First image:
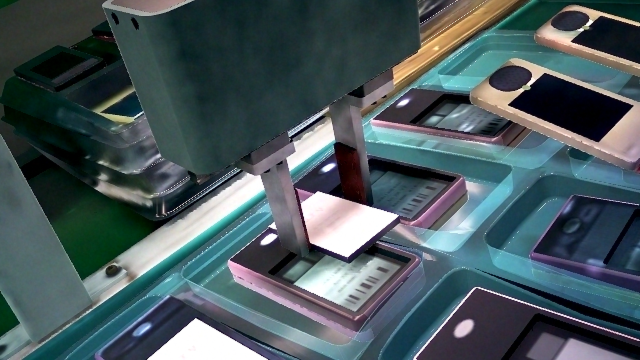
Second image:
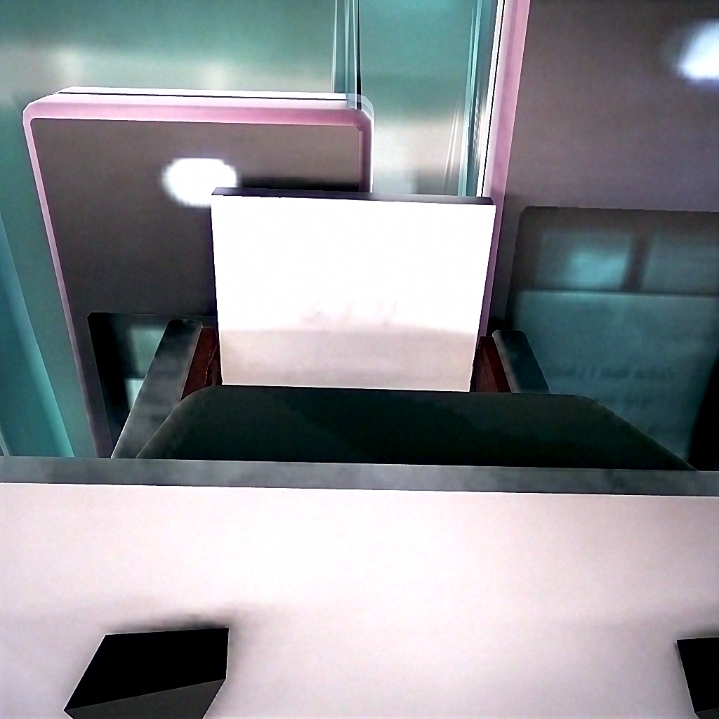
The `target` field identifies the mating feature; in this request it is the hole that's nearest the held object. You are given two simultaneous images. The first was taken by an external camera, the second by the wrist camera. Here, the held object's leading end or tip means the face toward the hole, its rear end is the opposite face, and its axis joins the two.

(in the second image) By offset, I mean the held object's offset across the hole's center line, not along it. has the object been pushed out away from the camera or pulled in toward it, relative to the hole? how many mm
pulled in toward the camera, 27.4 mm
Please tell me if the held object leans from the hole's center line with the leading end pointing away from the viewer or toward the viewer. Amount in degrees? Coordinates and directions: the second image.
Away, 1°
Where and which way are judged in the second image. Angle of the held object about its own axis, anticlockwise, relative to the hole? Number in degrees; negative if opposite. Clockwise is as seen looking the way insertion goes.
-1
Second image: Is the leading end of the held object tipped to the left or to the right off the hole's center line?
Left
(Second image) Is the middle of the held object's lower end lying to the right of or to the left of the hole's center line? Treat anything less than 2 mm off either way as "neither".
Right
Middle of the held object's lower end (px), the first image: [333, 227]
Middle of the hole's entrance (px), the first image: [336, 266]
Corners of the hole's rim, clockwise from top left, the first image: [266, 272], [320, 226], [413, 258], [357, 313]
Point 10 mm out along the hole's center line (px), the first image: [331, 251]
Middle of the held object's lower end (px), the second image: [346, 381]
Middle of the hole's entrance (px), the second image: [228, 473]
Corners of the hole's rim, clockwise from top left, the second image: [84, 309], [343, 318], [339, 600], [140, 592]
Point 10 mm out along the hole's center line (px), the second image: [217, 509]
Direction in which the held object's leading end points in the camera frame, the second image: [-0.02, -0.49, 0.87]
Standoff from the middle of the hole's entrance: 2.2 mm
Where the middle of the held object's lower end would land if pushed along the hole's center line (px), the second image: [346, 375]
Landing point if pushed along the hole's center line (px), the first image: [334, 230]
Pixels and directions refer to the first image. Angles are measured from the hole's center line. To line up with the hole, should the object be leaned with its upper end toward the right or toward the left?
Its upper end should be leaned toward the left.
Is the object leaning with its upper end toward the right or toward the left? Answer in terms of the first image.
Its upper end is leaning toward the right.
